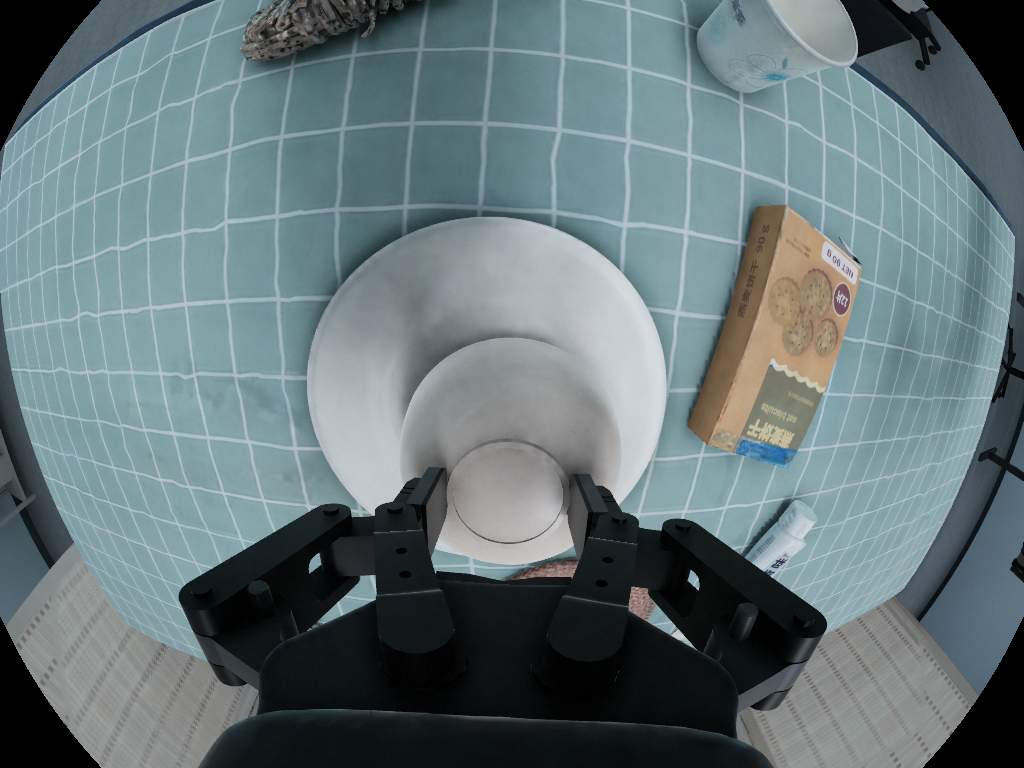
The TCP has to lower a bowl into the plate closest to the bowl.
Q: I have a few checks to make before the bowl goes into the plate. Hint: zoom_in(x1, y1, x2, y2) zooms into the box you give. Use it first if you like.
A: zoom_in(120, 168, 720, 768)
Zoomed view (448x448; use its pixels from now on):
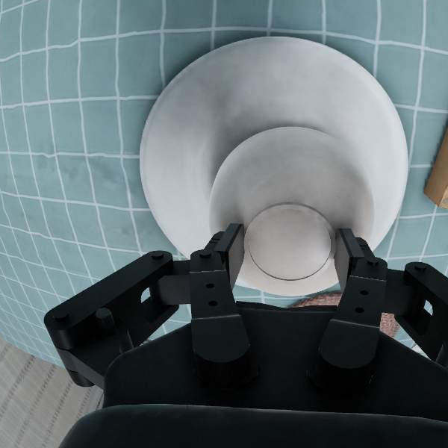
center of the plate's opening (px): [275, 183]
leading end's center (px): [291, 209]
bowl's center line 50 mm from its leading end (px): [290, 241]
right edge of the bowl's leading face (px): [372, 203]
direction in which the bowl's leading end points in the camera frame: [0.02, -0.20, 0.98]
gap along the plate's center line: 9.9 mm
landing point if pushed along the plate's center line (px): [290, 202]
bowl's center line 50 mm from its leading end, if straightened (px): [297, 250]
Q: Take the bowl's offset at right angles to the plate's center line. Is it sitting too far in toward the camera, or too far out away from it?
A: Too far out away from it
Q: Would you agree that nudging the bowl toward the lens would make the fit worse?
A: No
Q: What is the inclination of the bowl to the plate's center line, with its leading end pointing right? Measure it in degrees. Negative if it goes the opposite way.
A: 4
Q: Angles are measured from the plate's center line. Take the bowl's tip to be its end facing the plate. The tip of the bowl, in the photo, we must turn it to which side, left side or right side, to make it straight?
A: left
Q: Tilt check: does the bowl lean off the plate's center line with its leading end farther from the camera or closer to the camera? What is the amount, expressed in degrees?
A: farther, 7°
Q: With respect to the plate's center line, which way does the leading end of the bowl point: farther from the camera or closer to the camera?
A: farther
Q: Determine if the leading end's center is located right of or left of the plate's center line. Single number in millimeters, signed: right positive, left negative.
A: 10.3
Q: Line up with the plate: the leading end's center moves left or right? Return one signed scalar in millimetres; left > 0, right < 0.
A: 10.3
